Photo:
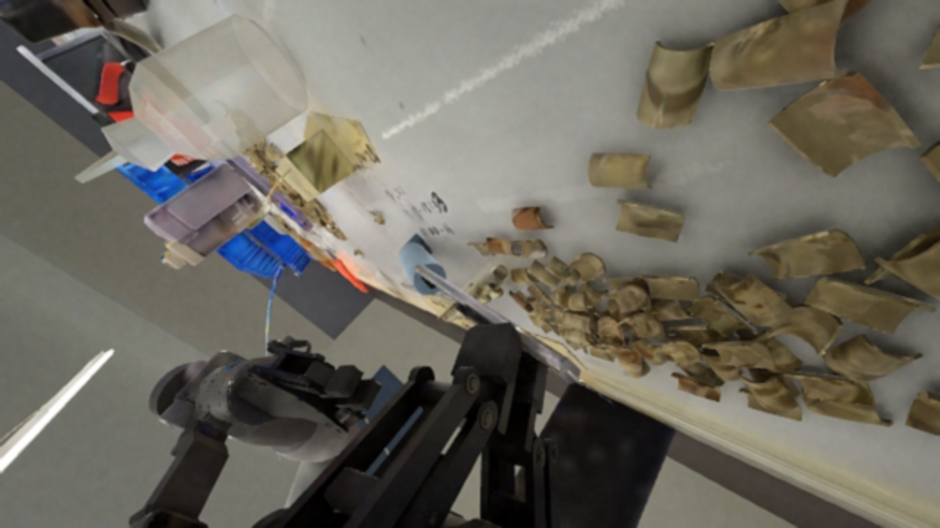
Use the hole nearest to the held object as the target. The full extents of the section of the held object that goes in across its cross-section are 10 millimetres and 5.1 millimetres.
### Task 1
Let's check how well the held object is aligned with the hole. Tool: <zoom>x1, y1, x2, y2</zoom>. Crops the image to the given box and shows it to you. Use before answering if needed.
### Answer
<zoom>350, 190, 500, 340</zoom>
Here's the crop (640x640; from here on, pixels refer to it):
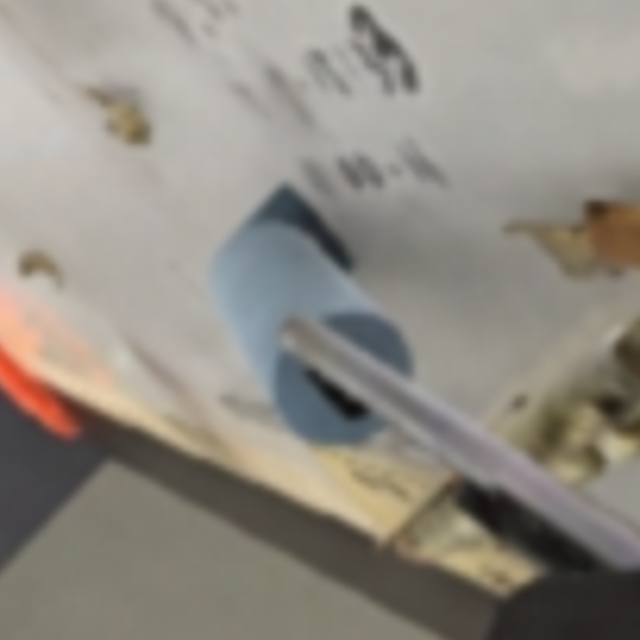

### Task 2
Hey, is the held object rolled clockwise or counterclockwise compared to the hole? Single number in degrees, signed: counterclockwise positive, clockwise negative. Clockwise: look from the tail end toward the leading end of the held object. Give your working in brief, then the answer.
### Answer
Across its leading end, its midline runs from (298, 358) to (322, 329)
Matched to the hole, that would run from (297, 356) to (324, 330)
So it's rolled about 8° counterclockwise
Final answer: 8

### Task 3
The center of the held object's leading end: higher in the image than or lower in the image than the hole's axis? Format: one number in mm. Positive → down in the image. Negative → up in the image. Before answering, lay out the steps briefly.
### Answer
Leading end at (310, 343), hole at (344, 380)
Gap along the axis ≈ 2.7 mm
Pushed straight in, it lands at (305, 337)
Its miss has a component of 48.7 px up in the image
Scale that way ≈ 6.83 px/mm
Offset = 48.7 / 6.83 = 7.1 mm
Final answer: -7.1

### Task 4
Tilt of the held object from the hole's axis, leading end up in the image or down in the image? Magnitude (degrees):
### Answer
Down, 2 degrees

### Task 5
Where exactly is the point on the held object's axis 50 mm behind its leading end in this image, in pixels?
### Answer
(496, 470)

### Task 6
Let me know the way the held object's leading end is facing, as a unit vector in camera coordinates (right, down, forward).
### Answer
[-0.51, -0.24, 0.83]
